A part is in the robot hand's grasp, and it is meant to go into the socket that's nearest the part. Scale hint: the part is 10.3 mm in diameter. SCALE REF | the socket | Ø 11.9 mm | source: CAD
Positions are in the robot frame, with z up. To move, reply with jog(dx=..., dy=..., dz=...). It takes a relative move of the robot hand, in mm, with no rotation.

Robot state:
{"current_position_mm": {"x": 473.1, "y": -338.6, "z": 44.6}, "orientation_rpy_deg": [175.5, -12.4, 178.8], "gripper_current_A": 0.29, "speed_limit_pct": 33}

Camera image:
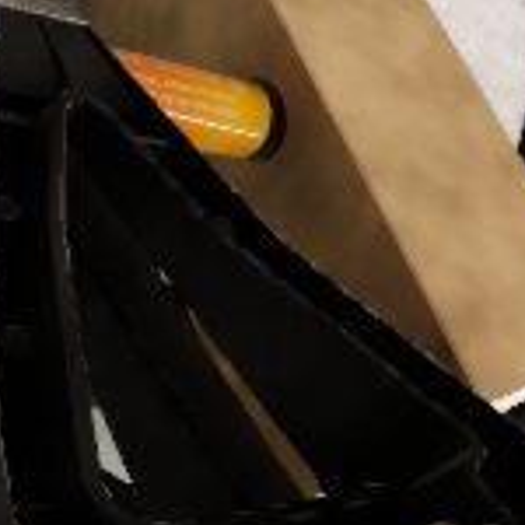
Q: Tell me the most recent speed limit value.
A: 33%

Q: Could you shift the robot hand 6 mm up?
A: jog(dx=0.0, dy=0.0, dz=6.0)
